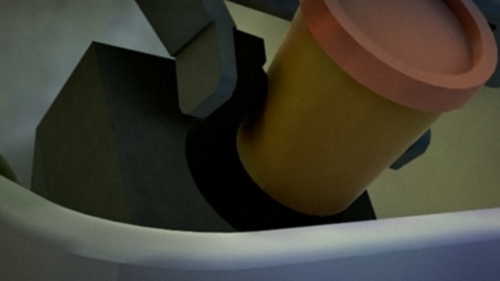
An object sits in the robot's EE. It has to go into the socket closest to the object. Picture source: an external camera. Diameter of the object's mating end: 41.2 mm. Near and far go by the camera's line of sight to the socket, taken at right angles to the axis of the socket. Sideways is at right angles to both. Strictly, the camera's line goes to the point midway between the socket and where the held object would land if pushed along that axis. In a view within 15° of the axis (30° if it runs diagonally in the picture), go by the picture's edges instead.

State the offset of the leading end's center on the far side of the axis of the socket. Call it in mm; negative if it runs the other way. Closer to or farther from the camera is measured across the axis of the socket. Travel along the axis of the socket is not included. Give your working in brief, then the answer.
Leading end at (297, 162), socket at (266, 177)
Gap along the axis ≈ 7.2 mm
Pushed straight in, it lands at (282, 179)
Its miss has a component of 9.2 px further from the camera
Scale that way ≈ 2.39 px/mm
Offset = 9.2 / 2.39 = 3.8 mm
=> 3.8
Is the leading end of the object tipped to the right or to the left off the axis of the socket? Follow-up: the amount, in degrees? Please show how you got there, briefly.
Leading end at (297, 162)
50 mm back along its center line: (398, 25)
If it were straight, that would be at (409, 31)
The difference has a component of 12.3 px to the left
At about 4.31 px/mm, that's 12.3 / 4.31 = 2.9 mm
Its back end leans asin(2.9 / 50) = 3° that way, so its leading end points to the right
=> right, 3°
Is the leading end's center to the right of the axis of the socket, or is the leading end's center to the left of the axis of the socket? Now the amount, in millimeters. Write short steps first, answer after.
Leading end at (297, 162), socket at (266, 177)
Gap along the axis ≈ 7.2 mm
Pushed straight in, it lands at (282, 179)
Its miss has a component of 13.5 px to the right
Scale that way ≈ 3.89 px/mm
Offset = 13.5 / 3.89 = 3.5 mm
=> right, 3.5 mm
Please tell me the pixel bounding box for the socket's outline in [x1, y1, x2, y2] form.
[185, 106, 343, 252]
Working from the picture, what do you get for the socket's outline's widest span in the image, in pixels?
183 px
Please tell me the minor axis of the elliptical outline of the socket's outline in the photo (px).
113 px
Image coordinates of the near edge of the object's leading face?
(268, 195)
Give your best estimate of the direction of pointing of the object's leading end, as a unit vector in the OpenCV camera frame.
[-0.45, 0.64, 0.62]
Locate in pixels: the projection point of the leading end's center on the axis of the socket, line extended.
(280, 160)
